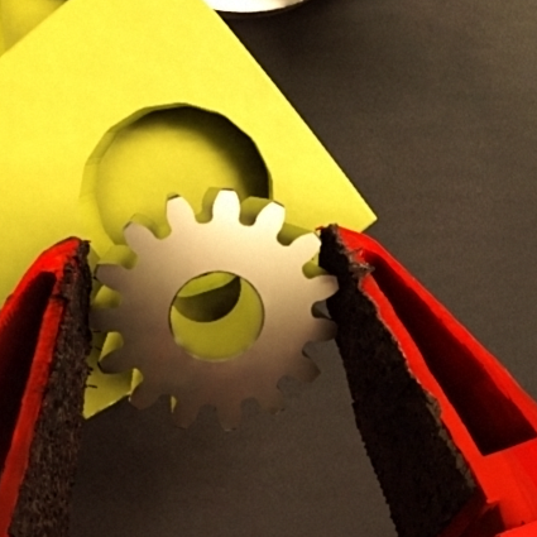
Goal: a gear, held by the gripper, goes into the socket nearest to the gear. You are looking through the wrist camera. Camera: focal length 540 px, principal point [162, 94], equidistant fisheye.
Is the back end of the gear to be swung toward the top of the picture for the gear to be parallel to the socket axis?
no
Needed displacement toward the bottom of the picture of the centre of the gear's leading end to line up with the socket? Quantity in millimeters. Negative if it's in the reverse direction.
-17.3
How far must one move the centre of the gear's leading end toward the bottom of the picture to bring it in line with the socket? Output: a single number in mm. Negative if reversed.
-17.3
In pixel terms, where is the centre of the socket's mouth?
[174, 201]
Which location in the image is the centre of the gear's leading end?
[204, 287]
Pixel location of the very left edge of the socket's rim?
[78, 199]
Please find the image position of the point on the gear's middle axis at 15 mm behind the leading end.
[211, 303]
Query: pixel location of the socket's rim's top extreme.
[174, 101]
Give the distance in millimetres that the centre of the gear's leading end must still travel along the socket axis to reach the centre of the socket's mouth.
Can't tell exactly from nearly end-on: about 0 to 10 mm. A side view would settle it.
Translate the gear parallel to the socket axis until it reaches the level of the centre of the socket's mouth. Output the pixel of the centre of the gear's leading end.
[206, 279]
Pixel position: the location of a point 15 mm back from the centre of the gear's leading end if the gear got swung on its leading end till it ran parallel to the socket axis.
[200, 310]
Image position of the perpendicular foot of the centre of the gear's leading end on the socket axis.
[171, 205]
